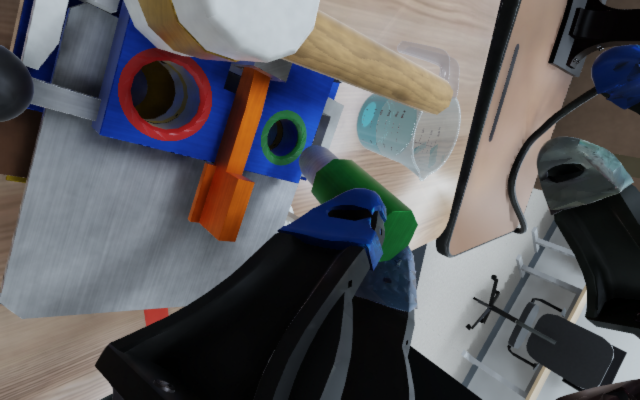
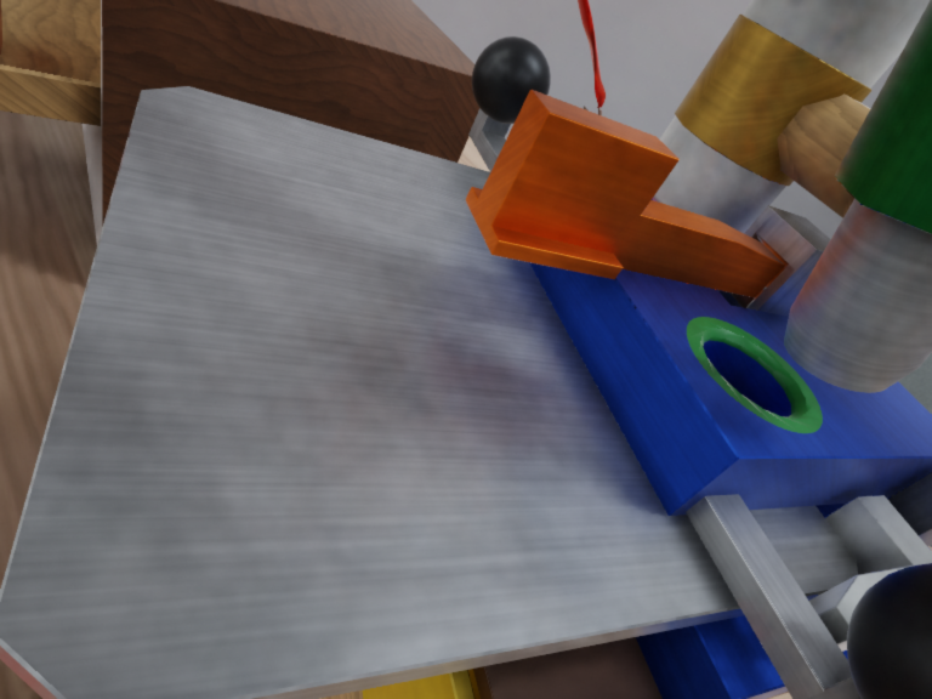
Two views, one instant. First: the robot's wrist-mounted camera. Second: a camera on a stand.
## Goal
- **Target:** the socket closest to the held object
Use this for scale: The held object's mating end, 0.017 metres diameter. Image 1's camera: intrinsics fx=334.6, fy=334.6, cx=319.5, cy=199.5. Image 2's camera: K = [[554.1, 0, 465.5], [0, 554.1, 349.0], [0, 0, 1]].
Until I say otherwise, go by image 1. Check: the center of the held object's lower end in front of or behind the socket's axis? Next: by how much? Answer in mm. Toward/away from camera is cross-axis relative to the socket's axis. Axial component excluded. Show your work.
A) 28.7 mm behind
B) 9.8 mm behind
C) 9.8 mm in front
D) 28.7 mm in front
Image 1: leading end at (312, 158), socket at (284, 138)
Image 2: leading end at (834, 360), socket at (753, 370)
Let g be the gap along the axis, d the offset away from image 1's camera, and s the offset downward in image 1
s ≈ 4.6 mm
In image 1 it looks 15.3 mm out along the axis: 0.6 g + 0.8 d - 0.02 s = 15.3
In image 2 it looks 8.4 mm out along the axis: 0.93 g - 0.18 d - 0.34 s = 8.4
Solving: g = 12.6 mm, d = 9.8 mm
Final answer: B
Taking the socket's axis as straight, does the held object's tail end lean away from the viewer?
no
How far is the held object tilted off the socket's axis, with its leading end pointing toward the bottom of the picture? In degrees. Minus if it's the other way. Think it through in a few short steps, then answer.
Leading end at (312, 158)
50 mm back along its center line: (369, 216)
If it were straight, that would be at (394, 189)
The difference has a component of 32.9 px toward the bottom of the picture
At about 2.64 px/mm, that's 32.9 / 2.64 = 12.5 mm
Its tail end leans asin(12.5 / 50) = 14° that way, so its leading end points toward the top of the picture
Final answer: -14
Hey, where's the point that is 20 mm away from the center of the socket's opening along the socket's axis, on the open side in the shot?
(310, 147)
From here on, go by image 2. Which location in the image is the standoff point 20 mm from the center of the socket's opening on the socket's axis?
(846, 283)
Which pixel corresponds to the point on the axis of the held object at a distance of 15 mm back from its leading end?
(896, 270)
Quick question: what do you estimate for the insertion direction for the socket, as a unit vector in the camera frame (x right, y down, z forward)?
[-0.40, 0.69, 0.61]
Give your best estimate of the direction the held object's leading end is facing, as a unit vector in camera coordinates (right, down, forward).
[-0.13, 0.78, 0.61]
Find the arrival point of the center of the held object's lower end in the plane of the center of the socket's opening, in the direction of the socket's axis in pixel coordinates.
(771, 414)
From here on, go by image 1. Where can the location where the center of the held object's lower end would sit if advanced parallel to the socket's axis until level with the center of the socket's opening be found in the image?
(296, 152)
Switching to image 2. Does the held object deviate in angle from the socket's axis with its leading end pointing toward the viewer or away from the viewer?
away
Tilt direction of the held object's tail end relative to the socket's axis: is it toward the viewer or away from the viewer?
toward
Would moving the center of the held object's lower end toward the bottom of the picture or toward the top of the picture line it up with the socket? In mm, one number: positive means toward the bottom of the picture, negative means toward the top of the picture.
-6.9
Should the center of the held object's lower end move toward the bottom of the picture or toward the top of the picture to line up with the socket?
up
